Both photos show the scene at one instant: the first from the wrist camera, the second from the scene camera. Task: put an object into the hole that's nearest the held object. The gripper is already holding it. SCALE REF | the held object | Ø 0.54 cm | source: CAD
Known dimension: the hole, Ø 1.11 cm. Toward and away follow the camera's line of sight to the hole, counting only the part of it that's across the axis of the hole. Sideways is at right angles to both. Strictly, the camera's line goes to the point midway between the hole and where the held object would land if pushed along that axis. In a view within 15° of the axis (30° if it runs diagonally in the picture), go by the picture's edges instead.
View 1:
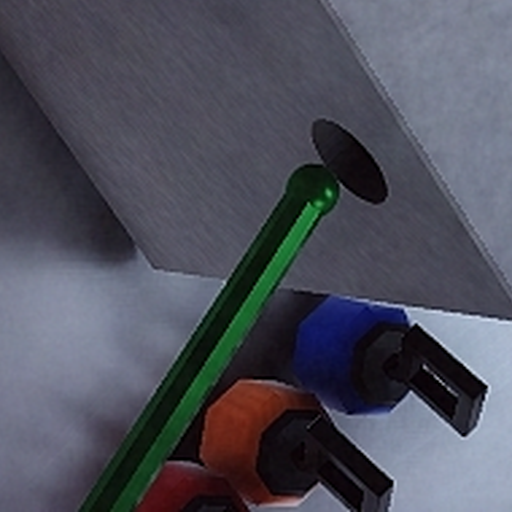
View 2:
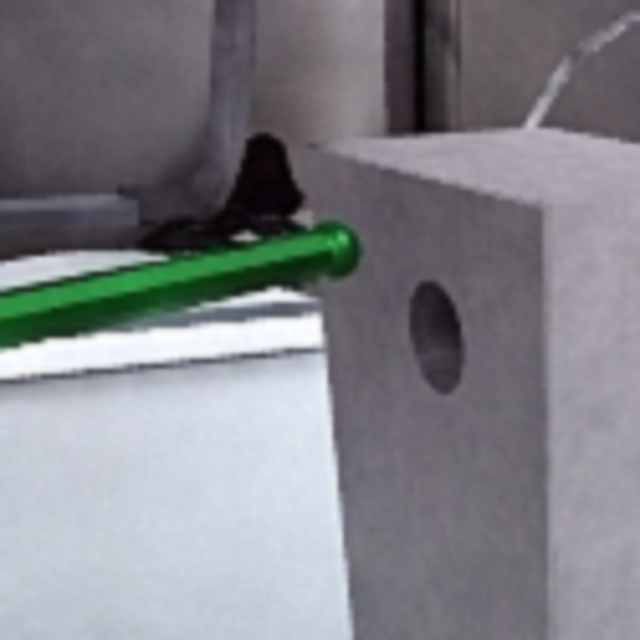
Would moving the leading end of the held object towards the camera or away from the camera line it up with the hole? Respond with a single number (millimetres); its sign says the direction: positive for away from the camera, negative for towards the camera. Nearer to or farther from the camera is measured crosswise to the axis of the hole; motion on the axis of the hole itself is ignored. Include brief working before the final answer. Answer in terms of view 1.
View 1: leading end at x=327, y=168, hole at x=348, y=161
View 2: leading end at x=353, y=246, hole at x=436, y=337
Let g be the gap along the axis, d the offset away from view 1's camera, and s the offset downward in view 1
s ≈ -0.9 mm
In view 1 it looks 2.0 mm out along the axis: 0.92 g + 0.39 d = 2.0
In view 2 it looks -9.5 mm across the axis (down is positive): 1.0 d - 0.06 s = -9.5
Solving: g = 6.2 mm, d = -9.6 mm
Answer: 9.6
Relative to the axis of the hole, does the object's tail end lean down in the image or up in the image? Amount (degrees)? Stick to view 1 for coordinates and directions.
16 degrees down
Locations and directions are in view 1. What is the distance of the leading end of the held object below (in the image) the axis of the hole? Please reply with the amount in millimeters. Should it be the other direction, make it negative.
-0.9
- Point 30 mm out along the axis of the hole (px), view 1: x=130, y=352
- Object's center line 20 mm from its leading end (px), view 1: x=214, y=342
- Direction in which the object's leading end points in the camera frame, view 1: [0.49, -0.78, 0.39]
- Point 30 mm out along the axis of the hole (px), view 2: x=135, y=384
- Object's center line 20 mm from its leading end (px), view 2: x=180, y=282
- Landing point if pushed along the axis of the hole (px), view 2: x=411, y=239
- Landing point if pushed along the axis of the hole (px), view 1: x=371, y=130
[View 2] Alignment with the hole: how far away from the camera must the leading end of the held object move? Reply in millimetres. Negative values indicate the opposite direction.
-1.9
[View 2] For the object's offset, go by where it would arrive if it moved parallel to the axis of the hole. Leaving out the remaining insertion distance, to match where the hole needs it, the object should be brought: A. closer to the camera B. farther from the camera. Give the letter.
A
